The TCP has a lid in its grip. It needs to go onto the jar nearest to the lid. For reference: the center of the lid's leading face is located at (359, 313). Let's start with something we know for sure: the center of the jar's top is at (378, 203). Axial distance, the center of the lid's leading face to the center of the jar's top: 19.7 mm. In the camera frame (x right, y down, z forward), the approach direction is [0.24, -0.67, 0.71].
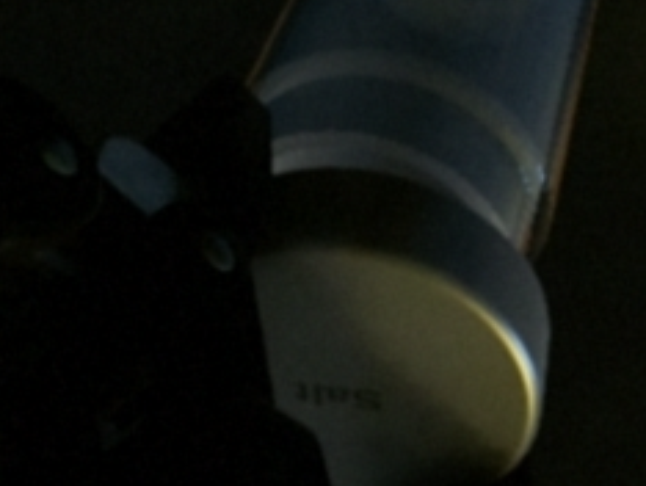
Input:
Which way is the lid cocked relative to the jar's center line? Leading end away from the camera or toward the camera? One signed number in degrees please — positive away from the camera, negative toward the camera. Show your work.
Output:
If it were straight, the lid would be seen about 46° from end-on
It's seen about 45° from end-on
Its rear end leans 46 - 45 = 1° toward the camera, so its leading end points away from the camera
So: +1

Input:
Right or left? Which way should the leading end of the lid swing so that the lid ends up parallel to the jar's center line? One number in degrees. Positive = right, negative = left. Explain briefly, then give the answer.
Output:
Leading end at (359, 313)
10 mm back along its center line: (343, 375)
If it were straight, that would be at (338, 374)
The difference has a component of 5.0 px right
At about 8.89 px/mm, that's 5.0 / 8.89 = 0.6 mm
Its rear end leans asin(0.6 / 10) = 3° that way, so its leading end points left
So: +3

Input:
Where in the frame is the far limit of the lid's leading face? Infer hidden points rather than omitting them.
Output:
(318, 429)

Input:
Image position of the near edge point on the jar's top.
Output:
(421, 75)

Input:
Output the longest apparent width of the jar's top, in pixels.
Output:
327 px

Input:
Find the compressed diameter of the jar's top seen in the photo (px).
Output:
246 px

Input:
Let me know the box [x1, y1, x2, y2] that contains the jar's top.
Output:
[223, 65, 542, 322]

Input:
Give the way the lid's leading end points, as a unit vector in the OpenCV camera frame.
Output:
[0.18, -0.67, 0.72]

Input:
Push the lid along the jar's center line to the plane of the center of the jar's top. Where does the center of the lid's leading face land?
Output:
(394, 208)
